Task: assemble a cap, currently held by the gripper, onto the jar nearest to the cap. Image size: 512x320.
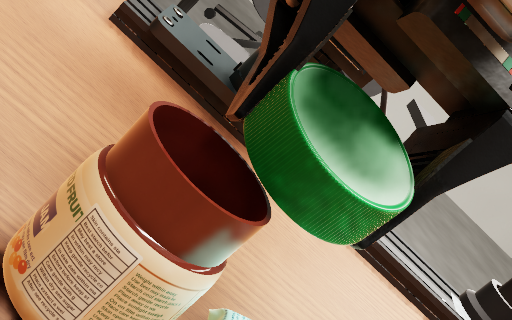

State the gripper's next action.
Tilt the cap's back end 4° toward the top of the picture and 15° to the far side, pivoting on its leading end. Shift the cap 26.6 mm toward the top of the picture and 33.7 mm to the near side. Then push it straight on.
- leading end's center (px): [309, 168]
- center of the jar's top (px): [211, 161]
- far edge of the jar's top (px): [233, 146]
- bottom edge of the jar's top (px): [269, 222]
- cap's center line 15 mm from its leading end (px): [336, 147]
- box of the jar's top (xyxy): [148, 100, 271, 225]
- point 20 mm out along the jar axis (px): [250, 123]
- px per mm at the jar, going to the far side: 1.0
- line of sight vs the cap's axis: 60°
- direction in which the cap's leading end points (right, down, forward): [-0.65, 0.53, 0.54]
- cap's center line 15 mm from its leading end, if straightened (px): [337, 142]
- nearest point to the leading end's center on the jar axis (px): [241, 133]
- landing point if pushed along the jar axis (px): [282, 193]
